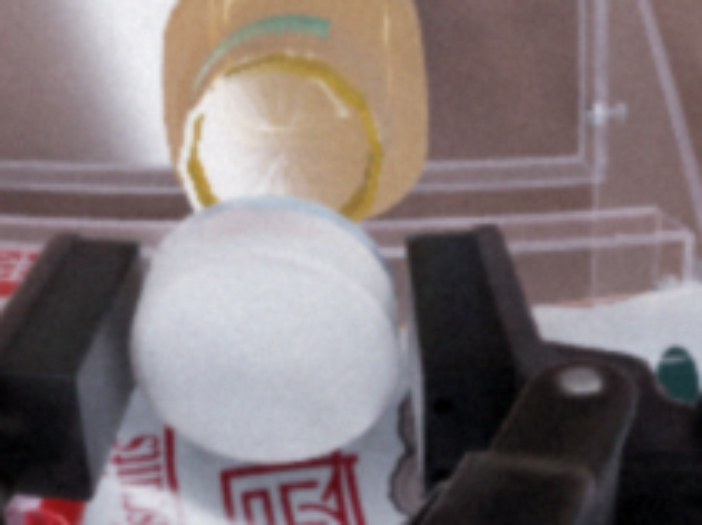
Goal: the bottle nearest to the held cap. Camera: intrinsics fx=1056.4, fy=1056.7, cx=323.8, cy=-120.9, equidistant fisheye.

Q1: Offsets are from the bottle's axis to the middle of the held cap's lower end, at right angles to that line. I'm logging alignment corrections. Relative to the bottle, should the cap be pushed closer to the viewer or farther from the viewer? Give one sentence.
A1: It should be pushed closer to the viewer.
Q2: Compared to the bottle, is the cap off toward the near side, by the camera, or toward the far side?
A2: Toward the far side, 20 mm.
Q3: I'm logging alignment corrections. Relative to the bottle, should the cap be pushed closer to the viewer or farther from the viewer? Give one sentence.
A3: It should be pushed closer to the viewer.
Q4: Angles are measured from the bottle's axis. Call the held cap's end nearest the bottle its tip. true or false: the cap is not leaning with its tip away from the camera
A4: true
